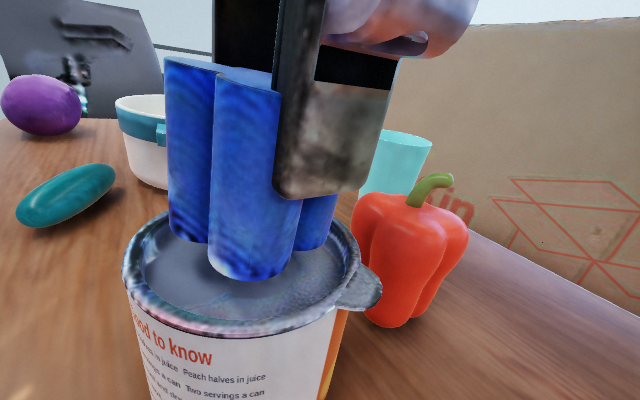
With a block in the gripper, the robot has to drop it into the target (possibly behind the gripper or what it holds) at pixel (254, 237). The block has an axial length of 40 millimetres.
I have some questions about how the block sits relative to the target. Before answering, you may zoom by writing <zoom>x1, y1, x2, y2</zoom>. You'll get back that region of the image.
<zoom>40, 20, 400, 380</zoom>
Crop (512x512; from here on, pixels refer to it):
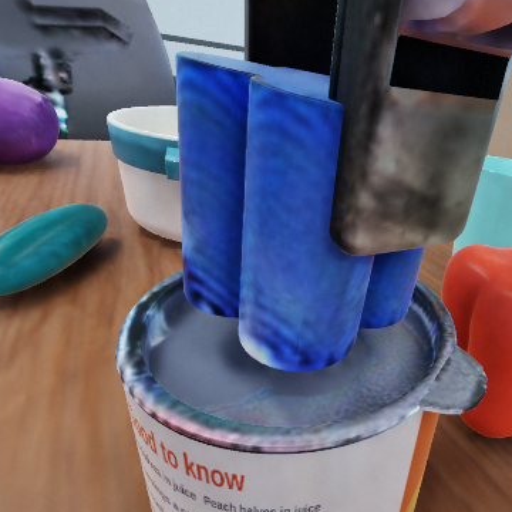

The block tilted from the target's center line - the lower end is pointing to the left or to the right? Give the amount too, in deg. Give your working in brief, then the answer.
Lower end at (303, 293)
30 mm back along its center line: (323, 147)
If it were straight, that would be at (309, 144)
The difference has a component of 13.7 px to the right
At about 6.04 px/mm, that's 13.7 / 6.04 = 2.3 mm
Its back end leans asin(2.3 / 30) = 4° that way, so its lower end points to the left
Final answer: 4° left

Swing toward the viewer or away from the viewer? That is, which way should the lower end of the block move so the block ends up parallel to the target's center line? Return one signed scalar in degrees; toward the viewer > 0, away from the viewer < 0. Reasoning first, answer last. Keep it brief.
If it were straight, the block would be seen about 58° from end-on
It's seen about 56° from end-on
Its back end leans 58 - 56 = 2° toward the viewer, so its lower end points away from the viewer
Final answer: 2

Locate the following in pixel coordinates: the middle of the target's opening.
(304, 310)

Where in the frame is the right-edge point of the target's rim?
(435, 310)

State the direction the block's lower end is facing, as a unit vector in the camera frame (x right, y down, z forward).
[-0.22, 0.87, 0.44]

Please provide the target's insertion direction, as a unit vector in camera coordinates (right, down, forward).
[-0.14, 0.89, 0.43]

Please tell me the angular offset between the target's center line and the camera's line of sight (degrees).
55

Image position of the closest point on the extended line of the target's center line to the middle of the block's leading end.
(305, 293)

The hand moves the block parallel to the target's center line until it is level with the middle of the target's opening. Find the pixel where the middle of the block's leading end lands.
(303, 310)
